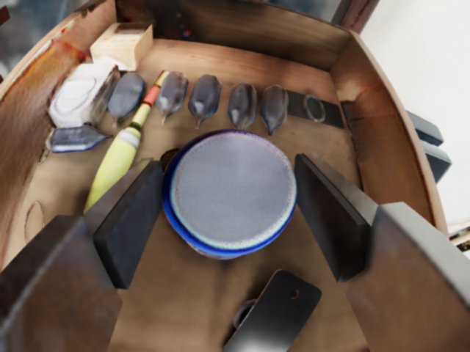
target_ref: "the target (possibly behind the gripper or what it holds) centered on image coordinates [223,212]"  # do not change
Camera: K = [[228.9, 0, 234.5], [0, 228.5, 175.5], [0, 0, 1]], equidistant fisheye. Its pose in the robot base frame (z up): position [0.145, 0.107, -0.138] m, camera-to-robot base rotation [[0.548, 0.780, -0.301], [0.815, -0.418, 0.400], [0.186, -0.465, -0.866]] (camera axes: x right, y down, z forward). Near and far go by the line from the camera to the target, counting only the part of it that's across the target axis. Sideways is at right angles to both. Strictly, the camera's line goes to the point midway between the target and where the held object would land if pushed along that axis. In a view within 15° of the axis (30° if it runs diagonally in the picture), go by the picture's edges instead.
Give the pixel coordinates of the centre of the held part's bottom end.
(229, 190)

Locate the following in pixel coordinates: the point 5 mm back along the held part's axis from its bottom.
(229, 183)

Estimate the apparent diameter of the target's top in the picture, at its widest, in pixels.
92

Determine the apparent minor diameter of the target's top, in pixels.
86

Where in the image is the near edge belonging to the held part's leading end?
(204, 251)

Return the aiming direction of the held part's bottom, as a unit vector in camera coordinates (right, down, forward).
[-0.01, 0.47, 0.88]

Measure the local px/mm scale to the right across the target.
2.1

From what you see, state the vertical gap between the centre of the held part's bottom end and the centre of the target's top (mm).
31.7

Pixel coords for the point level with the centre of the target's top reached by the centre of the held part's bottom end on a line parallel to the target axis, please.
(218, 217)

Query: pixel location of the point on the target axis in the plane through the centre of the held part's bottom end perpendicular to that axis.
(235, 183)

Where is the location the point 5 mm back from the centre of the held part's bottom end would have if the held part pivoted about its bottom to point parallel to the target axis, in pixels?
(231, 183)

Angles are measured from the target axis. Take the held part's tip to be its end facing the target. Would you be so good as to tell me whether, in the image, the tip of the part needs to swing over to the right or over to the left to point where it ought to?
It needs to swing 10° over to the left.

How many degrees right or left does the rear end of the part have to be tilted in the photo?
10° right.

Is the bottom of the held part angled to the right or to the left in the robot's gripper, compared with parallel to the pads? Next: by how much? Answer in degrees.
0 deg

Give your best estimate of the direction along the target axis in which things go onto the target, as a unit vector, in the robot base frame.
[0.00, 0.00, -1.00]

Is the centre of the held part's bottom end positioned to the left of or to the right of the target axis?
Left

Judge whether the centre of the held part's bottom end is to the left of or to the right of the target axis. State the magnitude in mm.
1.3 mm left

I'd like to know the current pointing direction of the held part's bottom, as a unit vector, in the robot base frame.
[0.10, 0.15, -0.98]

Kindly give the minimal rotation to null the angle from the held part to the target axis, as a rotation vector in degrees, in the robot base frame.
[-9, 6, 0]

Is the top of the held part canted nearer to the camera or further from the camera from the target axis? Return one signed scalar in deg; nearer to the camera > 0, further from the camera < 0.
4

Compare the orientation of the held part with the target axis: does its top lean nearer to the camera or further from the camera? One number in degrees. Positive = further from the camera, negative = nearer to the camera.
-4

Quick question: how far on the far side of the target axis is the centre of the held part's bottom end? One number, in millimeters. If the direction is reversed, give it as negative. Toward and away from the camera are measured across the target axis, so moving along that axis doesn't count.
-3.4

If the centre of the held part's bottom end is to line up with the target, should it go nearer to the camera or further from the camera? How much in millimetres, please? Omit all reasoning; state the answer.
3.4 mm further
